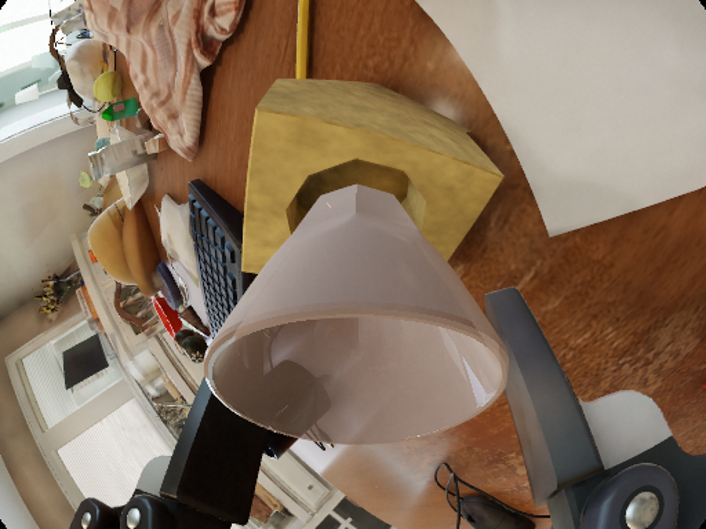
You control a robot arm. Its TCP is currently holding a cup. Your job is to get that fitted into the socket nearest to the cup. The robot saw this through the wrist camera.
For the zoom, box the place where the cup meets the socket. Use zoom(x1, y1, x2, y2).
zoom(190, 20, 580, 410)
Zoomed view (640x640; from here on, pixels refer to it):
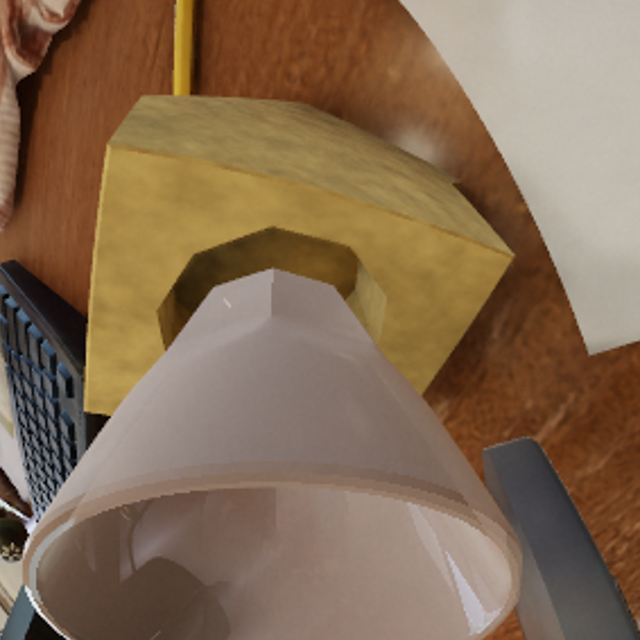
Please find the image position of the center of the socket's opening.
(273, 331)
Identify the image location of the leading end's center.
(274, 349)
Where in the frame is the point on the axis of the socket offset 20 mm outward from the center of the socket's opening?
(282, 404)
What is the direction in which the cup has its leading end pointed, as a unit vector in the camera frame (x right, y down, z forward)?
[0.01, -0.65, 0.76]
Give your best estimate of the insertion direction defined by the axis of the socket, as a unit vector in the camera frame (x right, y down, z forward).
[-0.07, -0.73, 0.67]
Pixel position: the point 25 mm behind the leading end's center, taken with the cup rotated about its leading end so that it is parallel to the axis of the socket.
(287, 451)
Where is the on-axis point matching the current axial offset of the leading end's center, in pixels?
(275, 349)
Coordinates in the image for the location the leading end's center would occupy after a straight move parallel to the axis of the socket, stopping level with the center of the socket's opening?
(272, 331)
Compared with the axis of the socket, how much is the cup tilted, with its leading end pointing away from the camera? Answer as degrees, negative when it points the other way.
7
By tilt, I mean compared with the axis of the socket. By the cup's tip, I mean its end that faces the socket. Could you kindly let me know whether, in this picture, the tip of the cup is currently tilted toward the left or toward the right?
The tip is tilted toward the right.
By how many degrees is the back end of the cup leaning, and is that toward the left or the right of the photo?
4°, toward the left.
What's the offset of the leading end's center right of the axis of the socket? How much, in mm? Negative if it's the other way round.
-0.2
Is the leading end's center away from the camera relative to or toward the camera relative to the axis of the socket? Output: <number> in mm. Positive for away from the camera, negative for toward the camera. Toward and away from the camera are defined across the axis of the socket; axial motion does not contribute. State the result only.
-0.2
